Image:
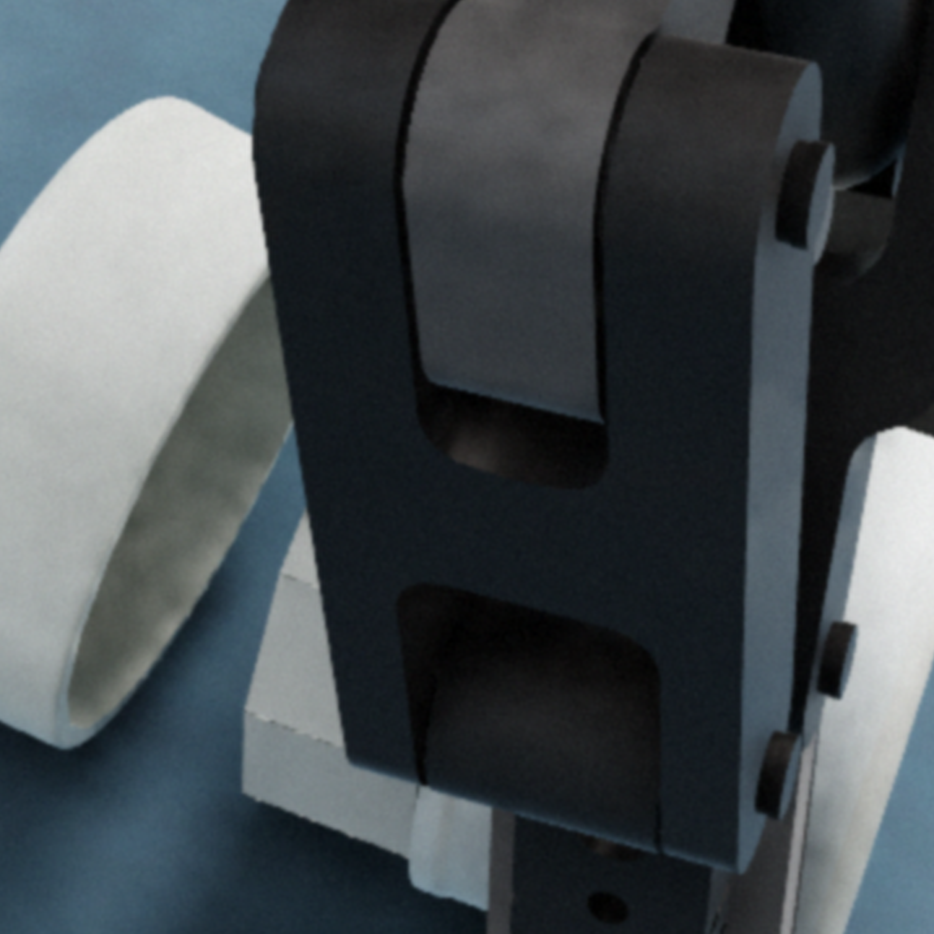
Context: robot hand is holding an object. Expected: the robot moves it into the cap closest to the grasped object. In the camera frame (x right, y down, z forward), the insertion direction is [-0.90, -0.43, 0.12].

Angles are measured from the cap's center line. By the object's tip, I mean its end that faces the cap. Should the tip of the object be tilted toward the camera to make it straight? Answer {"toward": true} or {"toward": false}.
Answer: {"toward": true}

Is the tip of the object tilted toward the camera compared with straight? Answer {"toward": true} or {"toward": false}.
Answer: {"toward": false}

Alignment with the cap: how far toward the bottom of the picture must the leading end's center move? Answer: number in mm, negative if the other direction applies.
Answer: -0.3

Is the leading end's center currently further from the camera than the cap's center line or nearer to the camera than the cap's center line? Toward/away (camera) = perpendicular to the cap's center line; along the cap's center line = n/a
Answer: further

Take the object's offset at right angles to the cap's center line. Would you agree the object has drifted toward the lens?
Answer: No

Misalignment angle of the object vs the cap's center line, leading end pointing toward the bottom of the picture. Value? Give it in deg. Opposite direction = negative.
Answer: 6

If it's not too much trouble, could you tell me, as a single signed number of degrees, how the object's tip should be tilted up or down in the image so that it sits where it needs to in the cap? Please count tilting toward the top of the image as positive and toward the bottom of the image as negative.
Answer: +6°
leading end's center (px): (356, 541)
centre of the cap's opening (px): (217, 467)
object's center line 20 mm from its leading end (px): (574, 621)
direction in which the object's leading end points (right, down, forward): [-0.93, -0.31, 0.18]
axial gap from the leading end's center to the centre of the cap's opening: 12.9 mm
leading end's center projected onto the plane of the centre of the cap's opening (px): (224, 474)
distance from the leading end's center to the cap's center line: 4.9 mm
